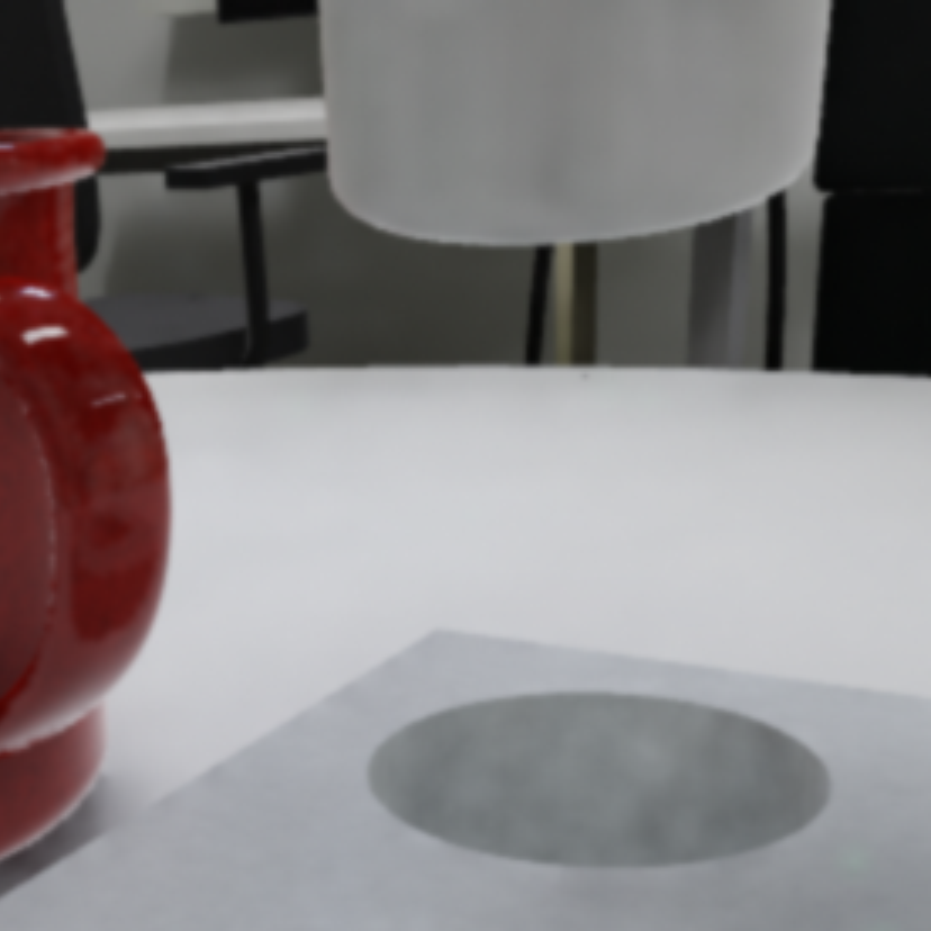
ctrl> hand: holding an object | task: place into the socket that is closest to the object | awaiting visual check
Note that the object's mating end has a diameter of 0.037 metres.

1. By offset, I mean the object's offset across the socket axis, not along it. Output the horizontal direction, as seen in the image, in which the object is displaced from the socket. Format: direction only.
left

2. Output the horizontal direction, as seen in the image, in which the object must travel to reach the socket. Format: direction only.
right

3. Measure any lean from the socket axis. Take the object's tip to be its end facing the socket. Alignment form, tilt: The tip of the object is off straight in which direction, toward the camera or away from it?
The tip is off straight by 9.5° away from the camera.

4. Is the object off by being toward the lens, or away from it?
Away from the lens, 10.2 mm.

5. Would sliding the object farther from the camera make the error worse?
Yes
